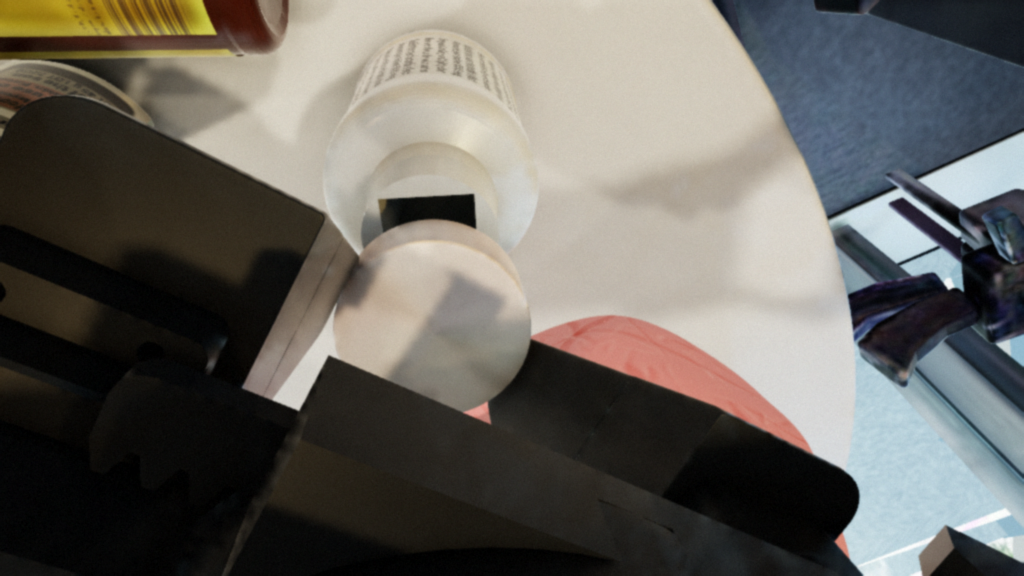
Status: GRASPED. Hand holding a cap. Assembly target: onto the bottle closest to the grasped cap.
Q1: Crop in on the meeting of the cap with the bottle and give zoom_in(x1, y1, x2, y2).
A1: zoom_in(260, 120, 610, 470)
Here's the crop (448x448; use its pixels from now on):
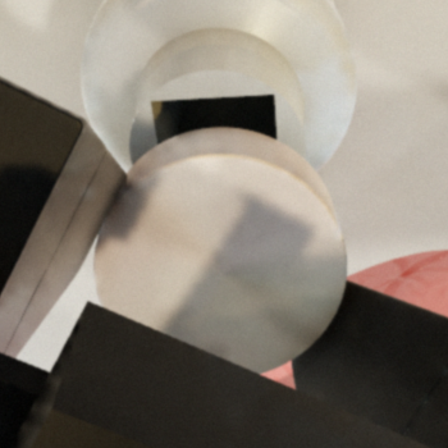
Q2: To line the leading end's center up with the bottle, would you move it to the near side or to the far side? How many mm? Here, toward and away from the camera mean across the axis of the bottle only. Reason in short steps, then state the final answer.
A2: Leading end at (223, 237), bottle at (218, 151)
Gap along the axis ≈ 11.6 mm
Pushed straight on, it lands at (224, 201)
Its miss has a component of 49.5 px to the far side
Scale that way ≈ 4.74 px/mm
Offset = 49.5 / 4.74 = 10.4 mm
Answer: near side, 10.4 mm
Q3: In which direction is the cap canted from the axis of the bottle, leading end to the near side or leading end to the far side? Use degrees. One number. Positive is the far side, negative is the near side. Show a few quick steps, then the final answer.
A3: Leading end at (223, 237)
10 mm back along its center line: (223, 262)
If it were straight, that would be at (222, 272)
The difference has a component of 9.2 px to the near side
At about 4.94 px/mm, that's 9.2 / 4.94 = 1.9 mm
Its tail end leans asin(1.9 / 10) = 11° that way, so its leading end points to the far side
Answer: 11
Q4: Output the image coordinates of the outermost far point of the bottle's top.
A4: (216, 225)
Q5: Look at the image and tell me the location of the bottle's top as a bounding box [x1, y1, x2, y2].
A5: [129, 69, 306, 224]
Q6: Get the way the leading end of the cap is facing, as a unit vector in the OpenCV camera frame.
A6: [-0.10, -0.38, 0.92]
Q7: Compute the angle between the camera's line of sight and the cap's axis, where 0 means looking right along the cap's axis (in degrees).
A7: 24 degrees
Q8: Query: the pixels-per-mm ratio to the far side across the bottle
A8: 4.9
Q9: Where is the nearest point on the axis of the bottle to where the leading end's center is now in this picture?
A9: (217, 185)
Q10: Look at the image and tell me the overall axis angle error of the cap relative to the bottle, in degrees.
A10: 11 degrees
